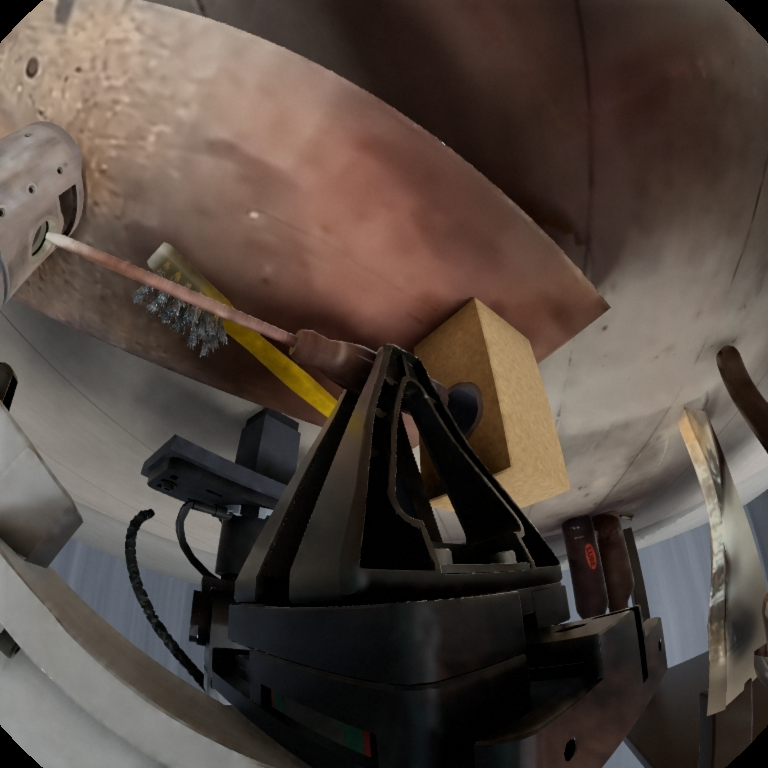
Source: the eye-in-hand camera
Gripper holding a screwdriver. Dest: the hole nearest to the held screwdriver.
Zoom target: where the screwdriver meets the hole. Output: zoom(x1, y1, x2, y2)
zoom(310, 290, 500, 480)
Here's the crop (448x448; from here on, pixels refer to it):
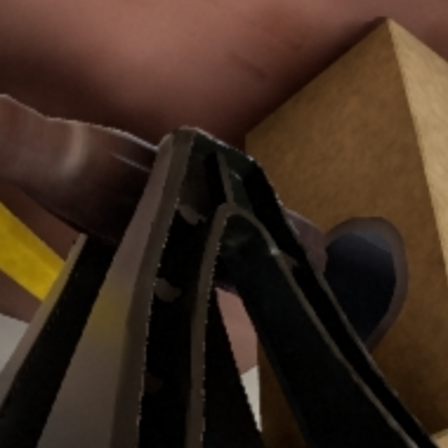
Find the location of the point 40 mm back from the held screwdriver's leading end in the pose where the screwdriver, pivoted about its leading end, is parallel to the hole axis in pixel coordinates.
x=73, y=161
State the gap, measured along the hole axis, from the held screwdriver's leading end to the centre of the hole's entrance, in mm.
3.9 mm
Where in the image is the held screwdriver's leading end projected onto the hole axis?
x=325, y=283
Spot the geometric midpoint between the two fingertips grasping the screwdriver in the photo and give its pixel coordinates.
x=175, y=184
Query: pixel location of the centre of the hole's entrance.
x=344, y=292
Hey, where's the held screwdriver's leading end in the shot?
x=302, y=270
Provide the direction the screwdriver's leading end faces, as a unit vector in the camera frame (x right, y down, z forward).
[0.80, 0.34, 0.50]
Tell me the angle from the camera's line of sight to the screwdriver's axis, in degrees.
51°
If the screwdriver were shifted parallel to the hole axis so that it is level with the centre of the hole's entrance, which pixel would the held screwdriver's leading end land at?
x=320, y=278
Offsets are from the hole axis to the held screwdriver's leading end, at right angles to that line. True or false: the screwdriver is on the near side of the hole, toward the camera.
False
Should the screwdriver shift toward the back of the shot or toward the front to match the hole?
Toward the front
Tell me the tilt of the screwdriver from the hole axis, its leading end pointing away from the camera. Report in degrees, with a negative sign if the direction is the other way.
+1
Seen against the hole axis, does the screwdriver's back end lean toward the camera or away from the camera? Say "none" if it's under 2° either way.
none
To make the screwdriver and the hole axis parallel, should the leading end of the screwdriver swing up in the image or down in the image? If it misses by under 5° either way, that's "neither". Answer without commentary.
neither
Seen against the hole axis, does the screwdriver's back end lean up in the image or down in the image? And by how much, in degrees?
down, 1°
